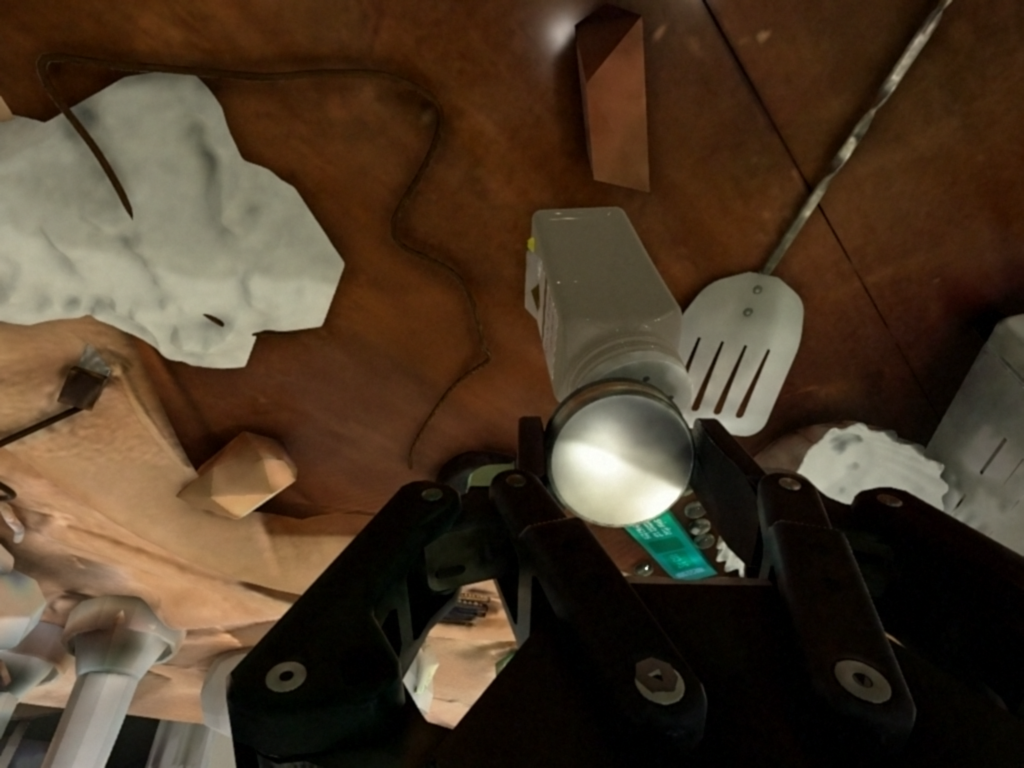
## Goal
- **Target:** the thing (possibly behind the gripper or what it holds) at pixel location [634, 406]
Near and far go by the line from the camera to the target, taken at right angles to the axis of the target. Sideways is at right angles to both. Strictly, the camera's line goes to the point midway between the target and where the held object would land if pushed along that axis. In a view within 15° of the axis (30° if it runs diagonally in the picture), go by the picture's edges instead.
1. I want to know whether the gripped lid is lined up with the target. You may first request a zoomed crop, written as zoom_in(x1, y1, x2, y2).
zoom_in(450, 250, 750, 550)
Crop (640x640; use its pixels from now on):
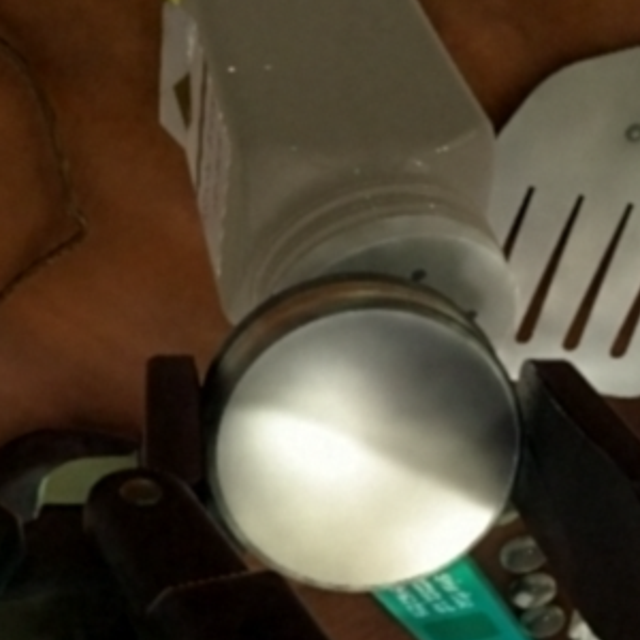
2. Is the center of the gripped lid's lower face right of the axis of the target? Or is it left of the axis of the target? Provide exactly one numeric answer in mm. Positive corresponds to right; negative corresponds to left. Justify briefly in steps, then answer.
Leading end at [351, 420], target at [394, 334]
Gap along the axis ≈ 15.2 mm
Pushed straight on, it lands at [325, 344]
Its miss has a component of 68.1 px left
Scale that way ≈ 6.62 px/mm
Offset = 68.1 / 6.62 = 10.3 mm
So: -10.3
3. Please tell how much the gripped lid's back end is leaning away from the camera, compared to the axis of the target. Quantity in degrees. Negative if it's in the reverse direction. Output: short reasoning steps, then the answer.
If it were straight, the gripped lid would be seen about 53° from end-on
It's seen about 25° from end-on
Its back end leans 53 - 25 = 28° toward the camera, so its leading end points away from the camera
So: -28
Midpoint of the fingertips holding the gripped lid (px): [345, 409]
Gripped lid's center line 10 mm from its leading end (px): [364, 449]
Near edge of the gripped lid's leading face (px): [293, 282]
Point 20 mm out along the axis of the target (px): [434, 435]
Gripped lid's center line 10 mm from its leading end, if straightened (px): [369, 476]
